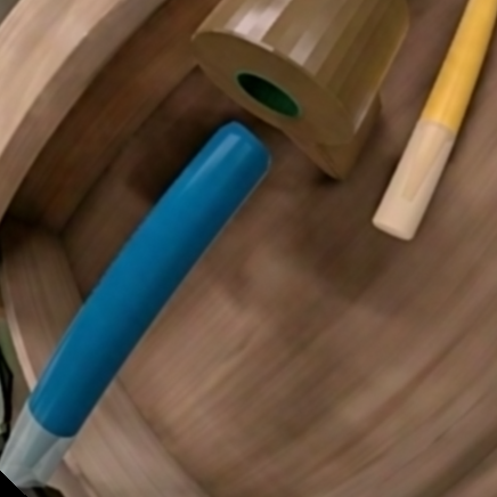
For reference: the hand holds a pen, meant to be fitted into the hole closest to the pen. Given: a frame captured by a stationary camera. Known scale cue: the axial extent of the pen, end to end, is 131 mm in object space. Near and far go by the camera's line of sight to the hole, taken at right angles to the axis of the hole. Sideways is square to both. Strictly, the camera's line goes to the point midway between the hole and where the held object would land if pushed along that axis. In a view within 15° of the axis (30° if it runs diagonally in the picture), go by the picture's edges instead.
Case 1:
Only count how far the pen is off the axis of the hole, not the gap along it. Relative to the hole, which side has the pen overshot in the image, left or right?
Right
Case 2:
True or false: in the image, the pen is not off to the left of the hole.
True
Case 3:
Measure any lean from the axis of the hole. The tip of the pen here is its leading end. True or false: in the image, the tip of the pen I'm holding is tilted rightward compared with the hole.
True
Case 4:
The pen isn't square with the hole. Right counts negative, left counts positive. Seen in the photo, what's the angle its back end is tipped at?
10°
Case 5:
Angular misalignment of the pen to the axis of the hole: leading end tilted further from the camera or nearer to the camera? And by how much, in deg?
further, 5 degrees
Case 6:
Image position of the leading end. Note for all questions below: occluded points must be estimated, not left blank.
(251, 139)
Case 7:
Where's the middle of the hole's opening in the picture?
(267, 95)
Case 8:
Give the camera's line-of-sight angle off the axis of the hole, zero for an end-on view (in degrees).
72 degrees
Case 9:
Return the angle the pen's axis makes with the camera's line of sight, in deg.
75 degrees
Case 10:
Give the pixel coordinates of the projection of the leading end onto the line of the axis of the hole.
(243, 134)
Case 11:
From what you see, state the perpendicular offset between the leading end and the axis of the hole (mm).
2.4 mm
